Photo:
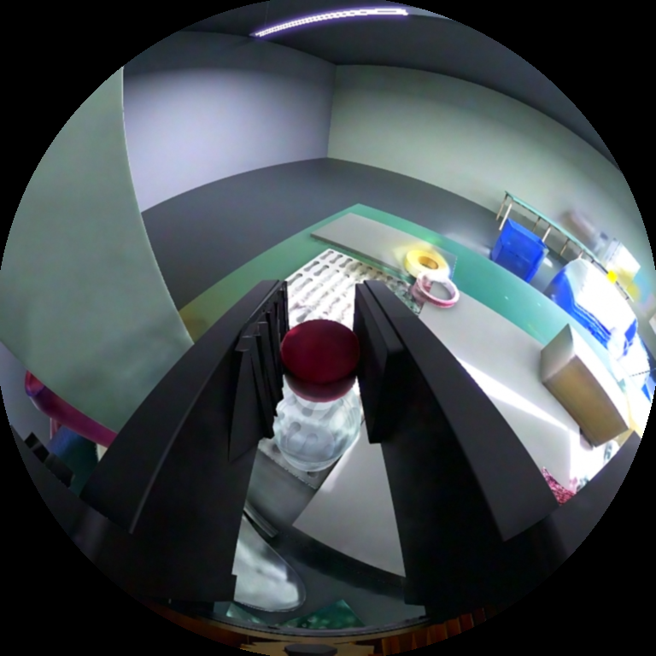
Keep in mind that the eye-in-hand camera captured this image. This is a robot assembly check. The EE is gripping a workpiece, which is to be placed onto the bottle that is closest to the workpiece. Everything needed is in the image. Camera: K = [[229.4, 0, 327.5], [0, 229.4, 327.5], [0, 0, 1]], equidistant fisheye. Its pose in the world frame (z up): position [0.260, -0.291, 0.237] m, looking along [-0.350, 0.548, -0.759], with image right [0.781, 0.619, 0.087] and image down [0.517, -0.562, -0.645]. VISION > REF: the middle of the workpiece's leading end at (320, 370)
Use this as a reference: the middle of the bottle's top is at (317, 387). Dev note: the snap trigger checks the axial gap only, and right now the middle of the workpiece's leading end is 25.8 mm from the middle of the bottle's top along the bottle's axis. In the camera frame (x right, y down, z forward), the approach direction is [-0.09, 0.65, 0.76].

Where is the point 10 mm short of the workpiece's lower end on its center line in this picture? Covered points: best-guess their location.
(320, 354)

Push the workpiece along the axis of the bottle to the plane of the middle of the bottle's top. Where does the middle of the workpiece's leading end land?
(317, 398)

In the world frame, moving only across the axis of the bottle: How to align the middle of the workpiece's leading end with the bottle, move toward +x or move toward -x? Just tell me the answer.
-x

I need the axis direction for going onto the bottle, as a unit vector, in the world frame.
[0.00, 0.00, -1.00]

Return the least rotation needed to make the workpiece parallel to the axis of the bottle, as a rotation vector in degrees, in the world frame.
[-1, 4, 0]

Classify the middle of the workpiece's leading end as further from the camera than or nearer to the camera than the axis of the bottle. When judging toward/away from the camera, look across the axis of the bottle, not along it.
nearer

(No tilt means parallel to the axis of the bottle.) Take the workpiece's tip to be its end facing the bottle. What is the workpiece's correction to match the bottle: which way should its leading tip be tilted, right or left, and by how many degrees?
Left, 4 degrees

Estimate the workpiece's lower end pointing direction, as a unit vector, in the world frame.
[0.07, 0.02, -1.00]

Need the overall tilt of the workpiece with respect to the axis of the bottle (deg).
4
